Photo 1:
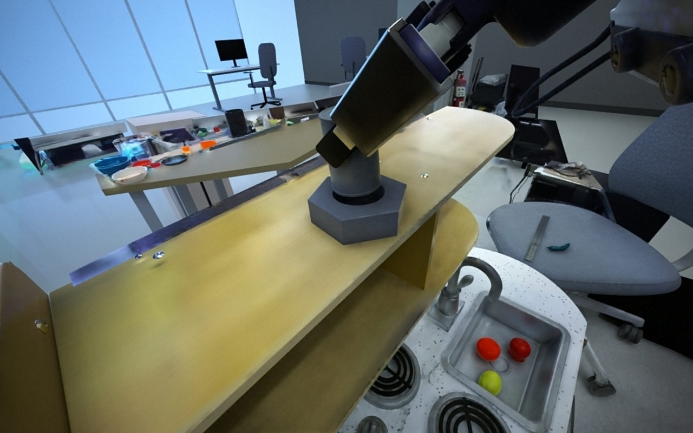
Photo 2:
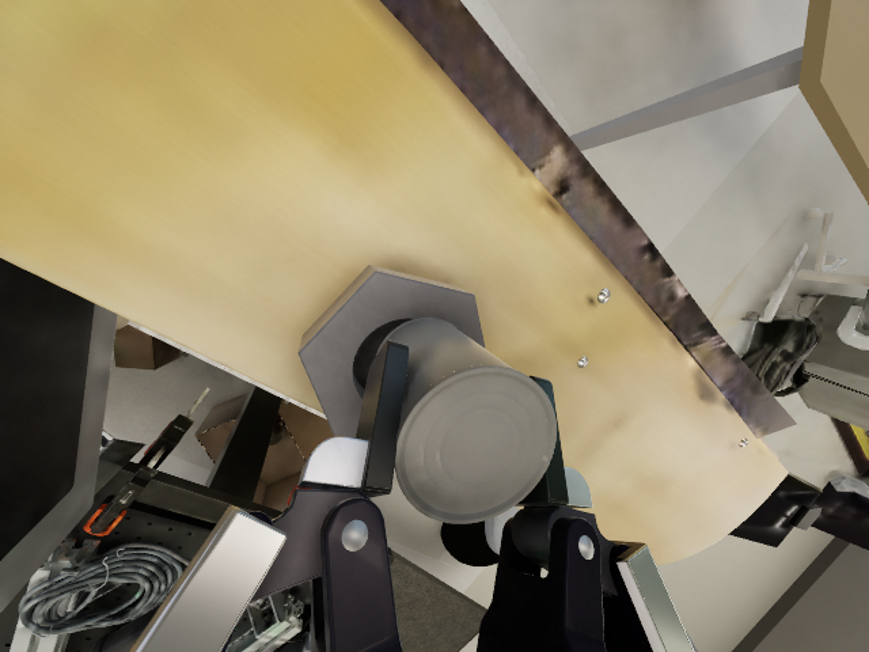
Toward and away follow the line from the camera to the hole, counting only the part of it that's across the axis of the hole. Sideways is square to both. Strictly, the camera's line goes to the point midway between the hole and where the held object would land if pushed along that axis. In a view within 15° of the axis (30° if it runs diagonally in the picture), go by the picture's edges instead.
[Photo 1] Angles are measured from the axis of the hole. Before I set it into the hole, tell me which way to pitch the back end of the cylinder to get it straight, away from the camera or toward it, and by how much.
Away from the camera by 2°

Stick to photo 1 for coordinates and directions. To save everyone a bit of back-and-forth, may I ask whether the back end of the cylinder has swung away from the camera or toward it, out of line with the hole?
Toward

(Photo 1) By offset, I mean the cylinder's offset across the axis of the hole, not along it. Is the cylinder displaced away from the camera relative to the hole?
Yes

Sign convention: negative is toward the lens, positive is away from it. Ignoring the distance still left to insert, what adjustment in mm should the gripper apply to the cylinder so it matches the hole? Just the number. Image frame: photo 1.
-7.5

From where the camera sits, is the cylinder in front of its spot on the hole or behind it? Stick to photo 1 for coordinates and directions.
behind

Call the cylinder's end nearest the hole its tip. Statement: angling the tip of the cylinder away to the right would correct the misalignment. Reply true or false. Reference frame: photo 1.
false

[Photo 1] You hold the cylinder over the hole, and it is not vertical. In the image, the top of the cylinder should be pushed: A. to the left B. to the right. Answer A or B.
B

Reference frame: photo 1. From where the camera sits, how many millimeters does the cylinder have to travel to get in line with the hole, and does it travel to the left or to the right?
1.2 mm, to the right

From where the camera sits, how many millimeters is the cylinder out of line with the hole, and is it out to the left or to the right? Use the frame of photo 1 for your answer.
1.2 mm, to the left

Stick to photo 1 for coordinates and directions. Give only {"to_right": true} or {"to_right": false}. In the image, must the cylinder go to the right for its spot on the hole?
{"to_right": true}
